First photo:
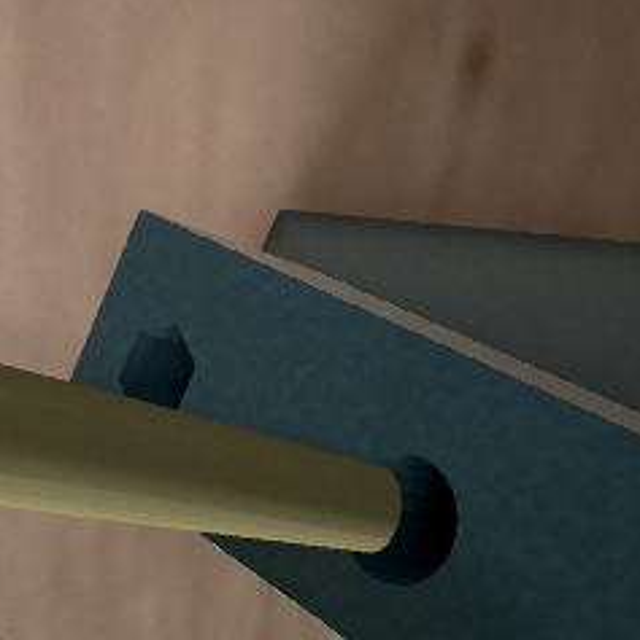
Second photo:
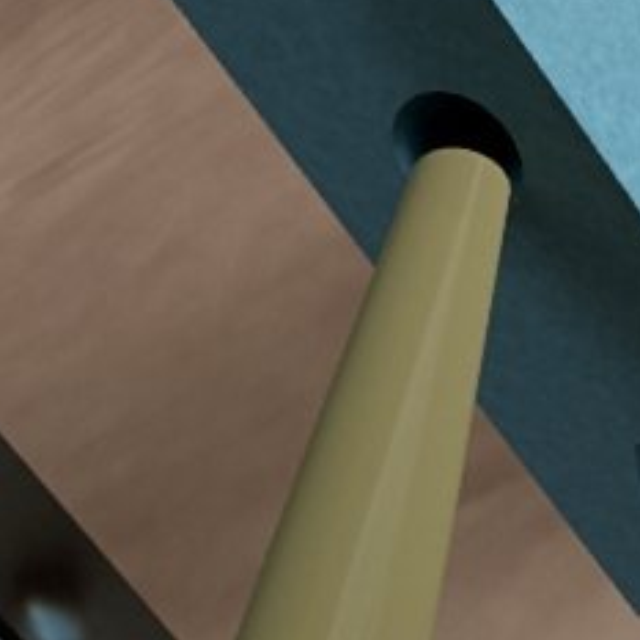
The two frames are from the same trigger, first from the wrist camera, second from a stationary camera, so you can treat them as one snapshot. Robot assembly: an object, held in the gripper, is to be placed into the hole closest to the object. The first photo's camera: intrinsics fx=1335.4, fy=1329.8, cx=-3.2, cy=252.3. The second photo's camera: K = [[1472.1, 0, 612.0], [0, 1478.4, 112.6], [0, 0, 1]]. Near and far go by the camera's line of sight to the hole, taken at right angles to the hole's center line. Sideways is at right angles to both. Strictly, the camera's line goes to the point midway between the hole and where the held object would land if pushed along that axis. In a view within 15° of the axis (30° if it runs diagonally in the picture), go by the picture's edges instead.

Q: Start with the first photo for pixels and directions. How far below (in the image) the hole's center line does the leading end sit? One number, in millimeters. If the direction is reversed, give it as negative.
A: -1
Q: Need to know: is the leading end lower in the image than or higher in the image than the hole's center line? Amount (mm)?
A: Higher, 1 mm
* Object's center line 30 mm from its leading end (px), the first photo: [99, 454]
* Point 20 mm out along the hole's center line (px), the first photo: [267, 493]
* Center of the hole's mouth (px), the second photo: [456, 156]
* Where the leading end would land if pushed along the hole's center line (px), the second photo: [469, 174]
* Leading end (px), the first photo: [373, 508]
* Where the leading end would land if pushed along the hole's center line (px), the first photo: [383, 510]
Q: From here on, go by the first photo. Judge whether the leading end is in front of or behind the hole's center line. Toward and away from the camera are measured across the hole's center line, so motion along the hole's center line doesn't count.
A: Behind
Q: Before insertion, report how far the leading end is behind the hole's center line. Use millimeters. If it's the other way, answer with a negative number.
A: +2
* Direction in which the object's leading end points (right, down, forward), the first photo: [0.92, 0.22, 0.31]
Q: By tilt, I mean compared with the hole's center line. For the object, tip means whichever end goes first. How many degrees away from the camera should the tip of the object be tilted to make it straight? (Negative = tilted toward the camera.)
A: 19°
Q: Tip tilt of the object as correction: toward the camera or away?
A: As correction, the tip should be tilted 19° away from the camera.
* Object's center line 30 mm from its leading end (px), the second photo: [379, 483]
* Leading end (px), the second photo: [461, 183]
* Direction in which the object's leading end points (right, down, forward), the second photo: [0.12, -0.68, 0.72]
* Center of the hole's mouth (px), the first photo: [398, 518]
